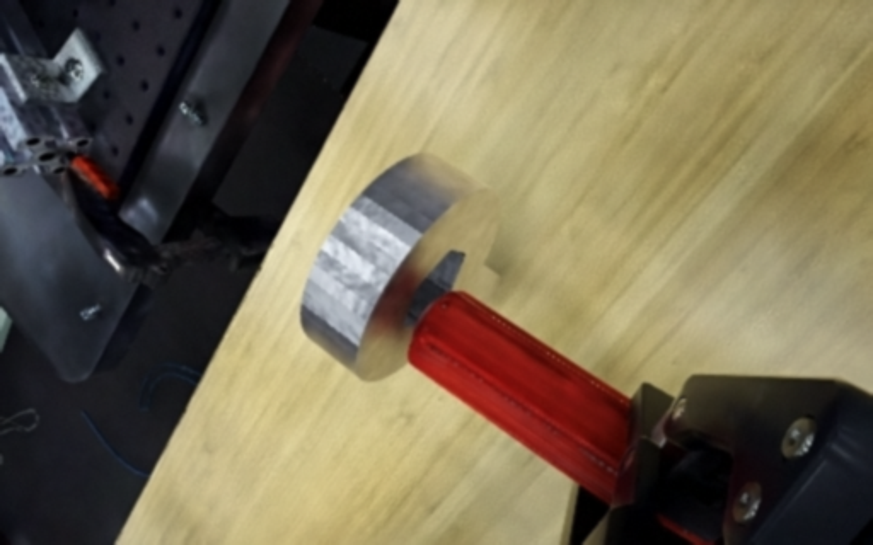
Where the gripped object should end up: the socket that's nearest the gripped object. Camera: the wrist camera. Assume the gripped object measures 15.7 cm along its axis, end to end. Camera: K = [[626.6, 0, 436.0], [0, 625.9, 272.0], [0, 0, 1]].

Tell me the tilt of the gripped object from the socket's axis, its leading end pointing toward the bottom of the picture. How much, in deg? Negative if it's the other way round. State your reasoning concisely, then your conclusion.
Leading end at (423, 317)
50 mm back along its center line: (564, 413)
If it were straight, that would be at (561, 417)
The difference has a component of 4.7 px toward the top of the picture
At about 3.54 px/mm, that's 4.7 / 3.54 = 1.3 mm
Its back end leans asin(1.3 / 50) = 1° that way, so its leading end points toward the bottom of the picture
Answer: 1
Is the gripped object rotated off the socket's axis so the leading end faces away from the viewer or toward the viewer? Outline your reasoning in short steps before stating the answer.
If it were straight, the gripped object would be seen about 73° from end-on
It's seen about 75° from end-on
Its back end leans 75 - 73 = 2° away from the viewer, so its leading end points toward the viewer
Answer: toward
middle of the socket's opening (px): (435, 289)
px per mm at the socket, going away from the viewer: 1.0
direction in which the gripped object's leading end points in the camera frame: [-0.81, -0.52, 0.28]
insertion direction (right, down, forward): [-0.78, -0.54, 0.31]
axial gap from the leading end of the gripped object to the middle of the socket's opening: 1.2 mm
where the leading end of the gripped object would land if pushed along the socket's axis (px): (419, 315)
